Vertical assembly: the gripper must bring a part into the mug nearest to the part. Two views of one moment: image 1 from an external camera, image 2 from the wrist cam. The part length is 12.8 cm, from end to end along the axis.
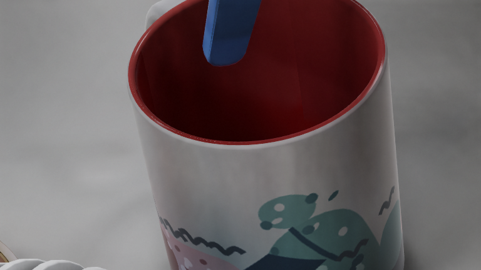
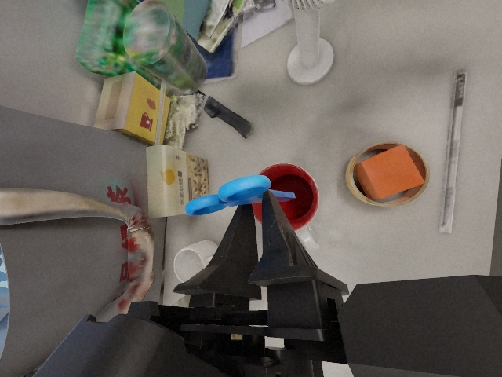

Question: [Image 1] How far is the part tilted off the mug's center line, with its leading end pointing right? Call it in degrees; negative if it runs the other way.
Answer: -17
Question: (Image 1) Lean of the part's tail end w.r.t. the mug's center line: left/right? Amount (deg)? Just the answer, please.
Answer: 17 degrees right
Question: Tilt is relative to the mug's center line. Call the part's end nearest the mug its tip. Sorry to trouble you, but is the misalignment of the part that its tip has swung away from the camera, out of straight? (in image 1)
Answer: Yes
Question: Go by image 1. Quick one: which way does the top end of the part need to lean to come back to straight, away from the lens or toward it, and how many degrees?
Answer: Away from the lens, 3°
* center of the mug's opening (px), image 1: (255, 57)
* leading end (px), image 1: (221, 61)
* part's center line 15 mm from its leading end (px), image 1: (229, 24)
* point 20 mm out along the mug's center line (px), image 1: (247, 7)
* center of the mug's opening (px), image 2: (282, 197)
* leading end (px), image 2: (291, 197)
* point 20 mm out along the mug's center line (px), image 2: (279, 198)
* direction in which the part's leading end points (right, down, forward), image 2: [0.57, 0.05, 0.82]
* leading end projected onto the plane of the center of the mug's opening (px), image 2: (291, 197)
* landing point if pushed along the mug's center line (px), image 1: (221, 63)
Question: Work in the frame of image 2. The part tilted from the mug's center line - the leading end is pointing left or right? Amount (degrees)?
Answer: 17 degrees right
